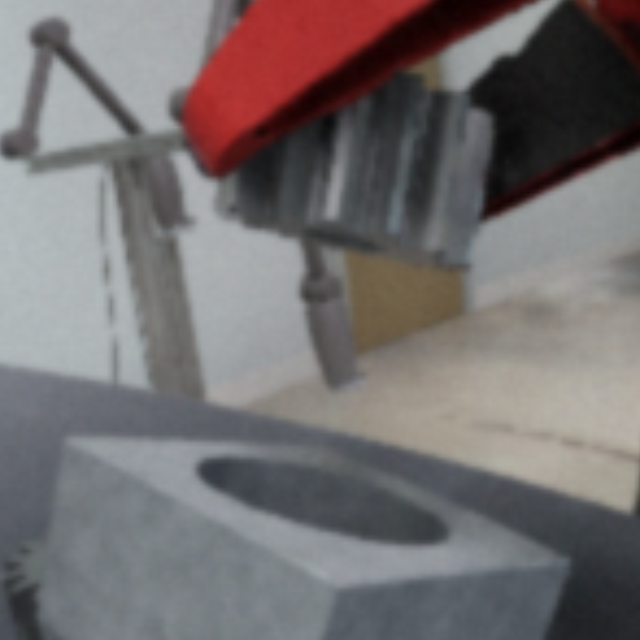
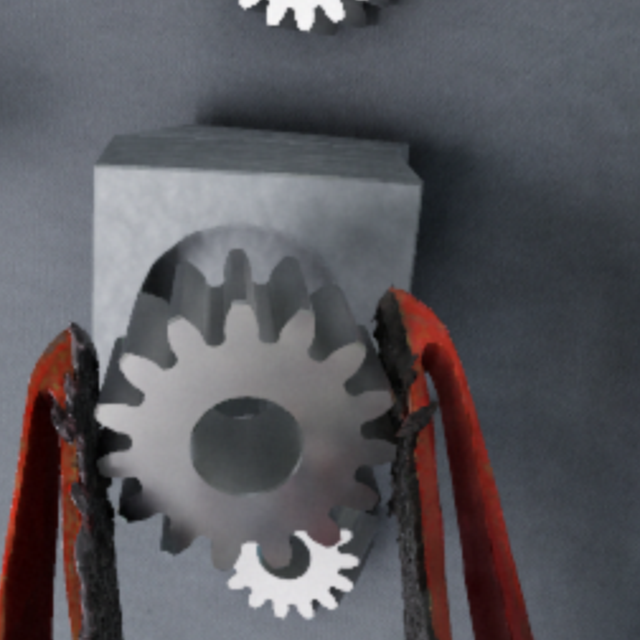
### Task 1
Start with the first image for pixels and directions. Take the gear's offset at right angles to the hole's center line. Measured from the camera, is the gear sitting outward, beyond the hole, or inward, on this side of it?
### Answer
Outward

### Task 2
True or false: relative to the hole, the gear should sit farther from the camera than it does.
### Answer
False

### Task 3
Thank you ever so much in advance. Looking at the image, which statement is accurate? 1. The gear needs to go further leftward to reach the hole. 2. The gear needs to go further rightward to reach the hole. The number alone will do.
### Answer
2

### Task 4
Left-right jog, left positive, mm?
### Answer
-6 mm

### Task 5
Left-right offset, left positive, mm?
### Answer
6 mm
